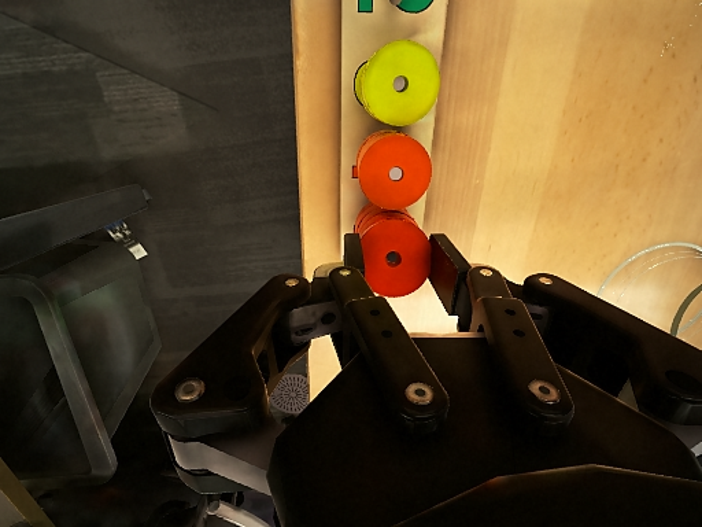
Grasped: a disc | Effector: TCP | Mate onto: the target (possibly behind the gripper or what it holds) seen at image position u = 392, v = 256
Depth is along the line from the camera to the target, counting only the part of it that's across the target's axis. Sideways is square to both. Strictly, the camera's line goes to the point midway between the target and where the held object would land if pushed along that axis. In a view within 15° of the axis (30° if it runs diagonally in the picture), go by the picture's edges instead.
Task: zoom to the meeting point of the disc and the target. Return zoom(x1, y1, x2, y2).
zoom(330, 190, 470, 330)
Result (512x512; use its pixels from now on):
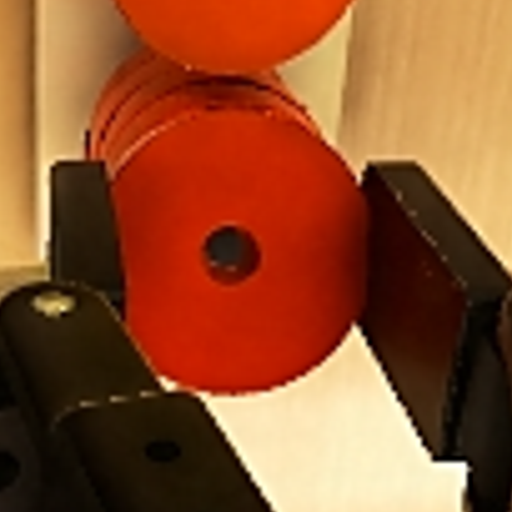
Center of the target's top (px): [227, 246]
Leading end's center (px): [221, 248]
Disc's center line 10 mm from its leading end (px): [235, 254]
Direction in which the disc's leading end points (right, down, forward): [-0.06, -0.10, 0.99]
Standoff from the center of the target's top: 8.2 mm
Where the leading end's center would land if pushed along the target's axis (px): [213, 225]
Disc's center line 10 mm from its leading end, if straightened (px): [231, 278]
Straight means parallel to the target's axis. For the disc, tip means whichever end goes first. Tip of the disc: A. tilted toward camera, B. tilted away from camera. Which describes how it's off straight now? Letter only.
B
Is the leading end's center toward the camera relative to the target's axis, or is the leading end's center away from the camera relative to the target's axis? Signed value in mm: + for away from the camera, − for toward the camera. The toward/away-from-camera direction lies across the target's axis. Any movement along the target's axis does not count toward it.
-3.9
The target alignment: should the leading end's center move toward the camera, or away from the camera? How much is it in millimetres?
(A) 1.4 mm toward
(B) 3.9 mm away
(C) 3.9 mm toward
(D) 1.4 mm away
B
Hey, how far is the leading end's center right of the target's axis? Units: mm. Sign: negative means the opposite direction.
-1.0
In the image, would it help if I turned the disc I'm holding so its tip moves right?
Yes
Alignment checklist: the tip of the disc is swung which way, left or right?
left
